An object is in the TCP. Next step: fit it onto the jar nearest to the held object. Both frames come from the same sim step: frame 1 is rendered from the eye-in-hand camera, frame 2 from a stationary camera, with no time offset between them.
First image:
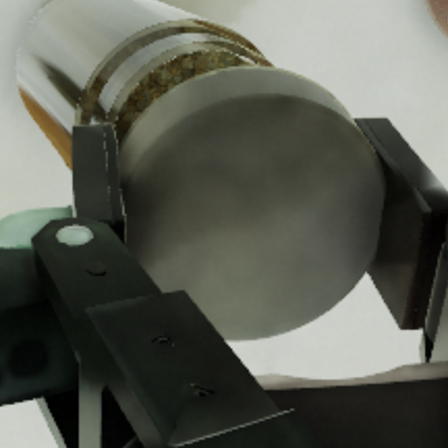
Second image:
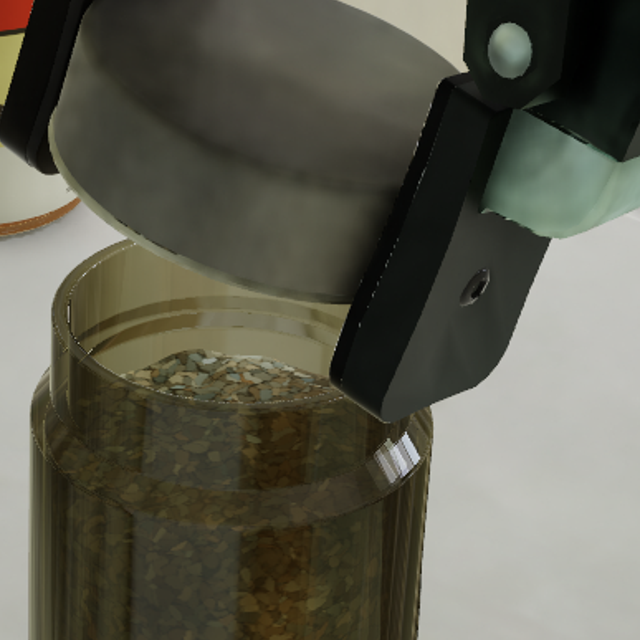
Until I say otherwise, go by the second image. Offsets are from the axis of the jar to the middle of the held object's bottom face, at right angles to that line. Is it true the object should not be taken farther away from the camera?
Yes
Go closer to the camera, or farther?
Closer.
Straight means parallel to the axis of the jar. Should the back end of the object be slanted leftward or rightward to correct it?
It should be slanted leftward.
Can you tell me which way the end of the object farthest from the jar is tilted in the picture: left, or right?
Right
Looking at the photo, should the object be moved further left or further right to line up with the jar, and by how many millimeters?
Further left, 2 mm
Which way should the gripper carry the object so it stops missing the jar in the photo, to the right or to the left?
It should carry it to the left.
